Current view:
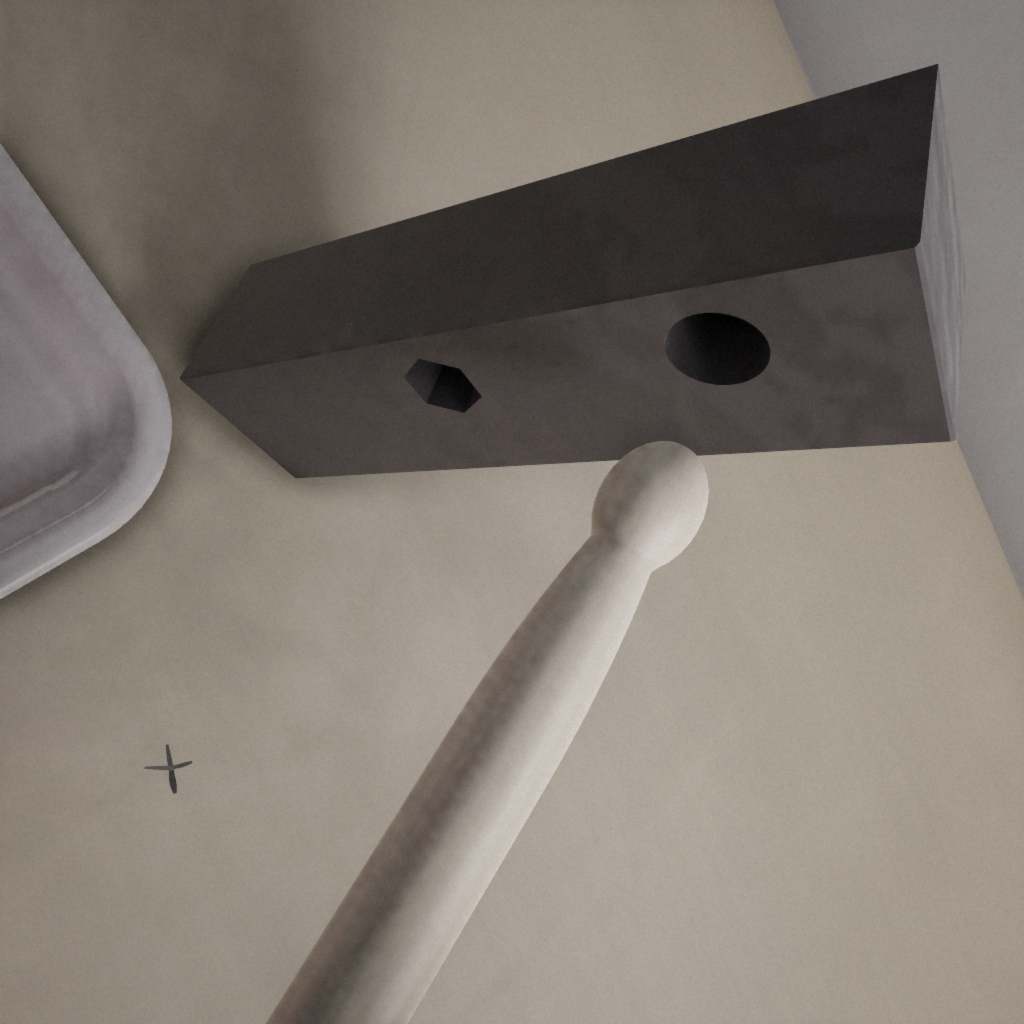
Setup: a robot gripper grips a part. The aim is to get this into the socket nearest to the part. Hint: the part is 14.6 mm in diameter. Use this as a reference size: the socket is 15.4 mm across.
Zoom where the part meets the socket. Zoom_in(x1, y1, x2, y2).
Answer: zoom_in(450, 230, 1010, 790)
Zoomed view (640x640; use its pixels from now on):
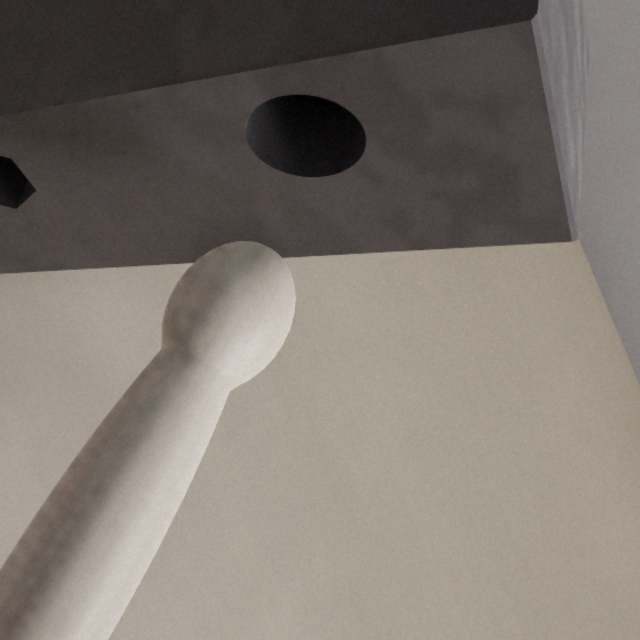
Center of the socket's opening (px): (304, 137)
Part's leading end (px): (267, 250)
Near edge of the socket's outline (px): (314, 96)
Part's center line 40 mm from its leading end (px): (97, 531)
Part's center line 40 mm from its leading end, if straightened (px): (189, 560)
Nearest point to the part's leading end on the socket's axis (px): (279, 241)
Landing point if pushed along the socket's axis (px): (293, 148)

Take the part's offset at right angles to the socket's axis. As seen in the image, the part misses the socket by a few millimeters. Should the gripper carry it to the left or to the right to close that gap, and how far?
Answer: To the right, 1 mm

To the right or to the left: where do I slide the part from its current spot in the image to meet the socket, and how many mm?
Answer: To the right, 1 mm

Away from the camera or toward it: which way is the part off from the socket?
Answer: away

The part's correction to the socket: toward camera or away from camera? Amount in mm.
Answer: Toward camera, 2 mm.

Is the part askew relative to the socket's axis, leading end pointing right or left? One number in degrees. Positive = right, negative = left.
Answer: 16

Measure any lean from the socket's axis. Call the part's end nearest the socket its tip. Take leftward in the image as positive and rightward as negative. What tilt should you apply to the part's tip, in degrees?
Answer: 16°

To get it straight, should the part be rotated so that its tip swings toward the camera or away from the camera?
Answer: Away from the camera

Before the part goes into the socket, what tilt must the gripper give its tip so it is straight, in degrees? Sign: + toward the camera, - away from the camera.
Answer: -11°
